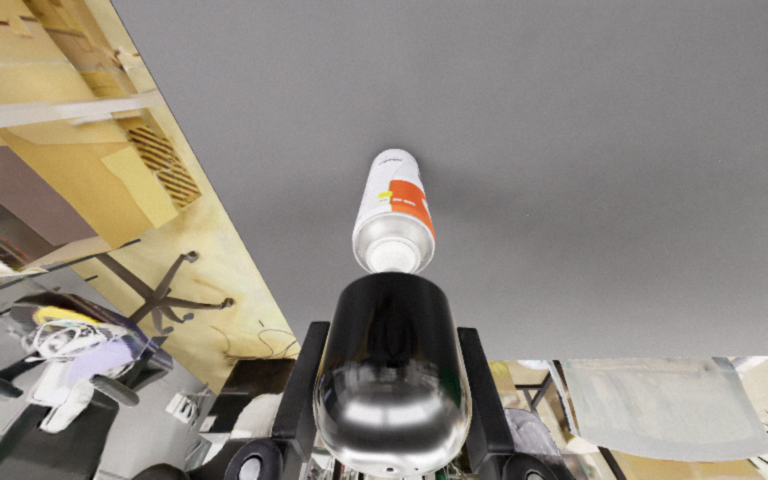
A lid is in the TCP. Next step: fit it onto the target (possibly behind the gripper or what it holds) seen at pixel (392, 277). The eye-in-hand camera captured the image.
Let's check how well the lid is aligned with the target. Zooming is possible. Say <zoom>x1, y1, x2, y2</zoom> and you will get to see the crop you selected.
<zoom>250, 210, 490, 450</zoom>
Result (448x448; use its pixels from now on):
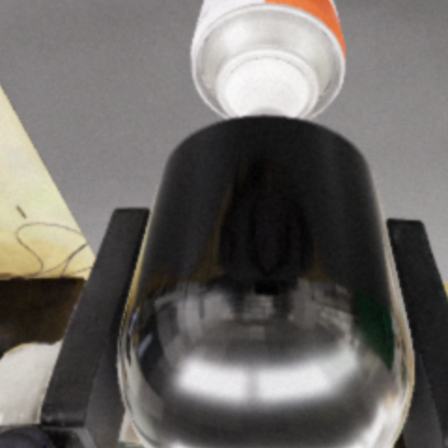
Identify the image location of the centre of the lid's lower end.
(266, 193)
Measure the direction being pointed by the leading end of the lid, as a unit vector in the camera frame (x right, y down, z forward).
[0.05, -0.57, 0.82]
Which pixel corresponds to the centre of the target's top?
(266, 125)
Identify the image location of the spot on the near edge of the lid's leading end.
(268, 113)
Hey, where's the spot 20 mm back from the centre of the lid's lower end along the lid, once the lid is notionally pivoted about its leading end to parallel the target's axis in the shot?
(265, 272)
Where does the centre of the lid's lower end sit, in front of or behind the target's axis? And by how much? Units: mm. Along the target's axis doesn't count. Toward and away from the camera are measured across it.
3 mm behind
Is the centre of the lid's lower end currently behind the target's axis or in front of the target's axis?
behind
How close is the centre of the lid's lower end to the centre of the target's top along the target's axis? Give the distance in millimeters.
21 mm
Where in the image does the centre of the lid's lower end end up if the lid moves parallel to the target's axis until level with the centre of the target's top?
(267, 132)
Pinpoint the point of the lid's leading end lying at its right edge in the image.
(374, 196)
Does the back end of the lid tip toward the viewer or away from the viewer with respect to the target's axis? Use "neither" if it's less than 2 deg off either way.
neither
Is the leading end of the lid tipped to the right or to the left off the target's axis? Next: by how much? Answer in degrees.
0 deg
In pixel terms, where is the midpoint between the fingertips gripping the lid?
(265, 227)
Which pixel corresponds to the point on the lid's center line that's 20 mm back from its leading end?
(265, 272)
